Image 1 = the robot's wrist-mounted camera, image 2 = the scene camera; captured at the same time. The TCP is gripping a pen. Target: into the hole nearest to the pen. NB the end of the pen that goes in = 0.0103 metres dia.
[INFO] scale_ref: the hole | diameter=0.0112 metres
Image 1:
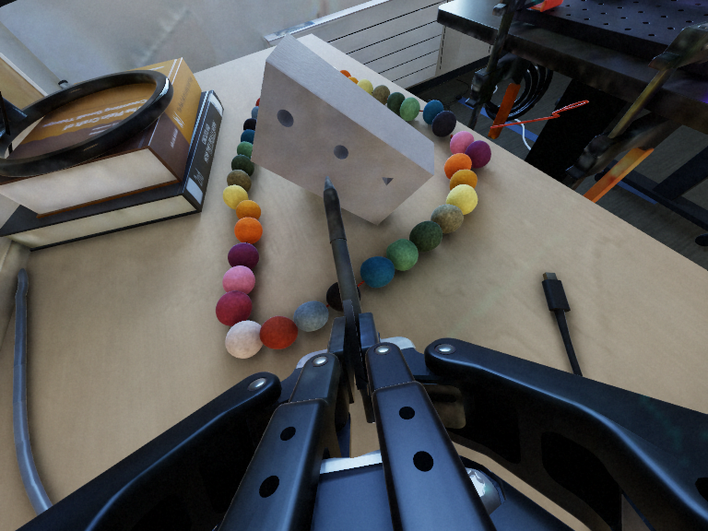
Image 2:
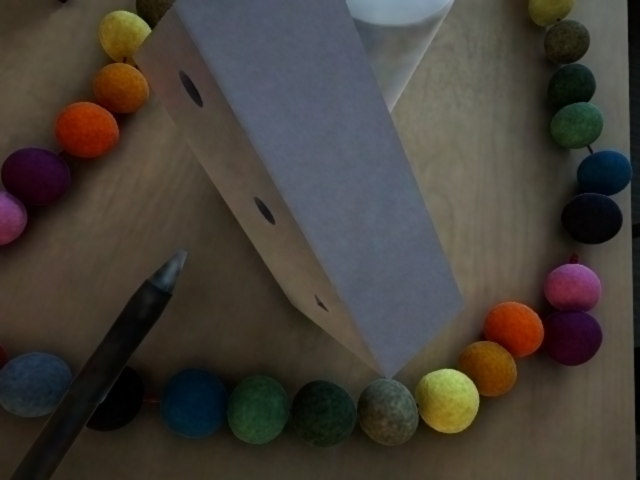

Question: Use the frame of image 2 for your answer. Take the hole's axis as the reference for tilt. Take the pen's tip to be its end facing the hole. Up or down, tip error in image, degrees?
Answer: Up 21.2°
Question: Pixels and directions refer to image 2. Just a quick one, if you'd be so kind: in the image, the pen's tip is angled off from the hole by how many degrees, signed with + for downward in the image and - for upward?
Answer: -21.2°
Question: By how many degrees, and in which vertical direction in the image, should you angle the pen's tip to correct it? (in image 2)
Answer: 21.2° down
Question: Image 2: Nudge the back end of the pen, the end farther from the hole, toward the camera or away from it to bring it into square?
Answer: Toward the camera
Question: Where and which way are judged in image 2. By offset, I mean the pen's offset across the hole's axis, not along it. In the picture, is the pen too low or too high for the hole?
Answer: It's too high in the picture.
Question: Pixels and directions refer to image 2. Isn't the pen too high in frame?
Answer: Yes
